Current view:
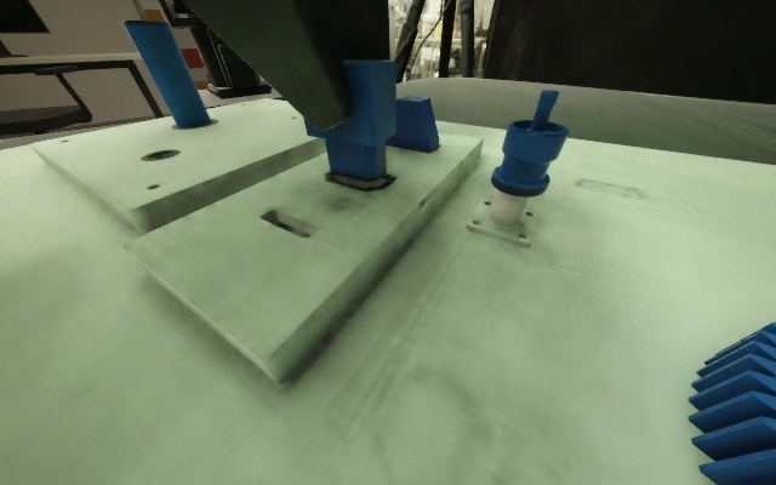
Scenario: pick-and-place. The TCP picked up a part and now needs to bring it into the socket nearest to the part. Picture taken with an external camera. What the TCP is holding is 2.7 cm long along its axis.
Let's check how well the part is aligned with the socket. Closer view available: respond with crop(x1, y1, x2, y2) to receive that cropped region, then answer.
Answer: crop(190, 10, 450, 270)
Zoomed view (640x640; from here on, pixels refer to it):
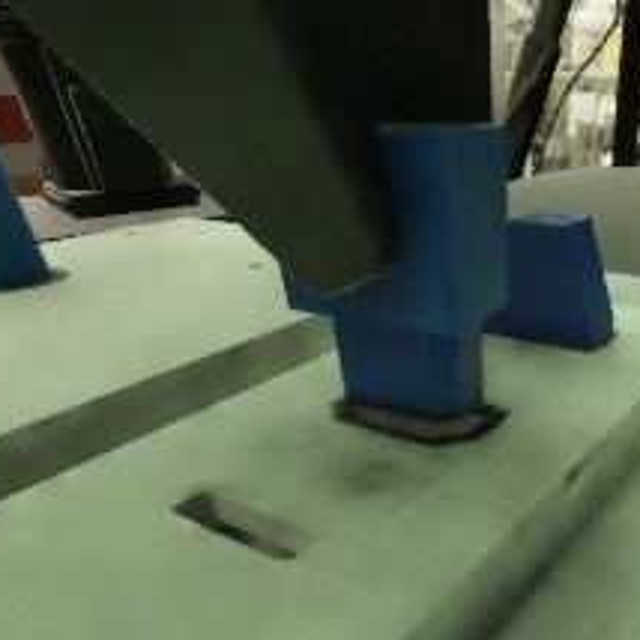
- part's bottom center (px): [408, 400]
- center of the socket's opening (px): [413, 412]
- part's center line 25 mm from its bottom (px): [381, 149]
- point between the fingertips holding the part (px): [412, 265]
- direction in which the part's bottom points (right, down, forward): [0.02, 0.76, 0.65]
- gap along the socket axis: 3.8 mm
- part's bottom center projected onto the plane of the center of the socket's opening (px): [411, 428]
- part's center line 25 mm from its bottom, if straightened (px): [383, 149]

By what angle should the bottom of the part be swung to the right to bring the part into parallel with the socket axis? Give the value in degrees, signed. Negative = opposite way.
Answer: 0

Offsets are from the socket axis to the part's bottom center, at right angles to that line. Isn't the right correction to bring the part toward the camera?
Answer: No

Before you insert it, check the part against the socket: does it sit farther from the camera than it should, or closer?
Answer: Closer
